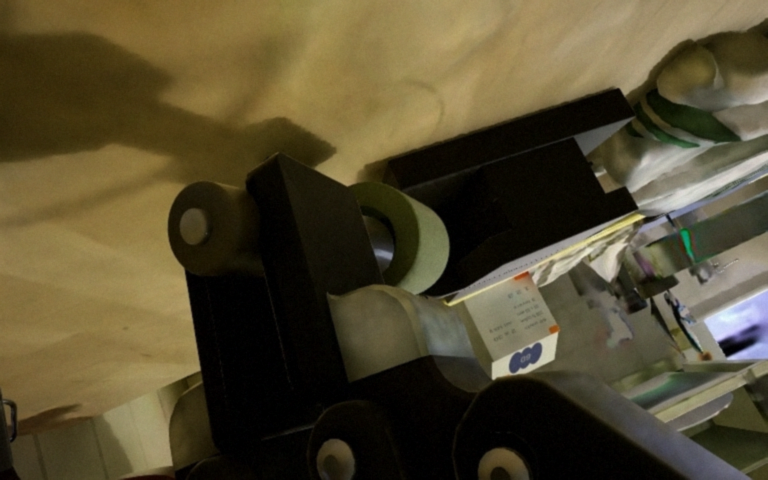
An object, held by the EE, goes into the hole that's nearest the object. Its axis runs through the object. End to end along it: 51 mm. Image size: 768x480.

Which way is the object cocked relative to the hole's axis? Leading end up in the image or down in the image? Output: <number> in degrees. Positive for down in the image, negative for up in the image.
-3
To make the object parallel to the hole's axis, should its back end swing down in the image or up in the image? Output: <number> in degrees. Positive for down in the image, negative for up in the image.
-3
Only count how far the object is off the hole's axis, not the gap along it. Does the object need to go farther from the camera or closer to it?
Farther from the camera, by 3.3 mm.
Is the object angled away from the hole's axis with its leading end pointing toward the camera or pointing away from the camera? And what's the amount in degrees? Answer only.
Toward, 4°
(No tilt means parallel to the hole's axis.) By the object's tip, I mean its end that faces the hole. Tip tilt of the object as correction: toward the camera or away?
As correction, the tip should be tilted 4° away from the camera.
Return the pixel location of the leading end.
(368, 247)
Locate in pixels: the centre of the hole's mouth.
(364, 238)
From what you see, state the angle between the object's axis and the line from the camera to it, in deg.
27°
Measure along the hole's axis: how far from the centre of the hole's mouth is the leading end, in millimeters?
4.1 mm
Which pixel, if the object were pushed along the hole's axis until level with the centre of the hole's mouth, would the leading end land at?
(375, 248)
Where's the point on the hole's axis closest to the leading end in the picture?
(357, 236)
